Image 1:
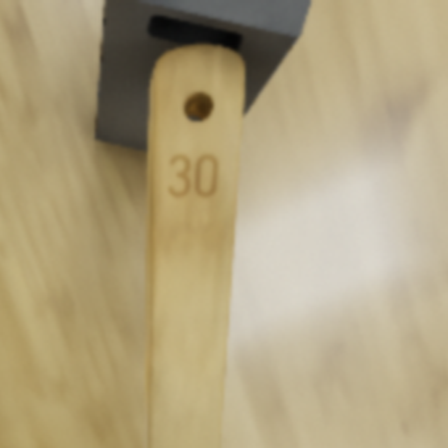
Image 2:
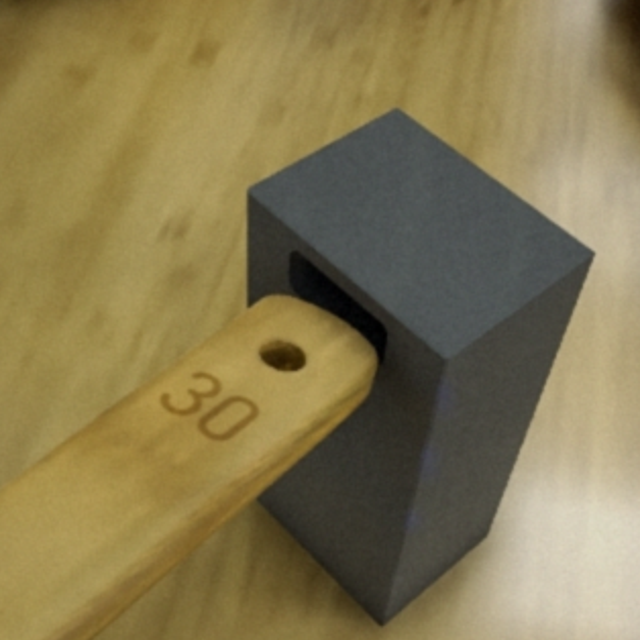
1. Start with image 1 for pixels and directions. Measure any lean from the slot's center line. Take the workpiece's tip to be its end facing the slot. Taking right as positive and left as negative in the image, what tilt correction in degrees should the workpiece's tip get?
13°

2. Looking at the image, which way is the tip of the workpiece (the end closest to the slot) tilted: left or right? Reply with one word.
left

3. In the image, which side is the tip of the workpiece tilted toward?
Left

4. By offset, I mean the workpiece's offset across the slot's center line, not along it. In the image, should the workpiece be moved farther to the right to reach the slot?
No

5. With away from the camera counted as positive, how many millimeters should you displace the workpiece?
-3.3 mm

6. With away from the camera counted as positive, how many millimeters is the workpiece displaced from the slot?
3.3 mm

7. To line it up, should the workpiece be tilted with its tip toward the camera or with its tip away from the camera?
Tilt it 12° with its tip toward the camera.

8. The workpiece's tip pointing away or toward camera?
away
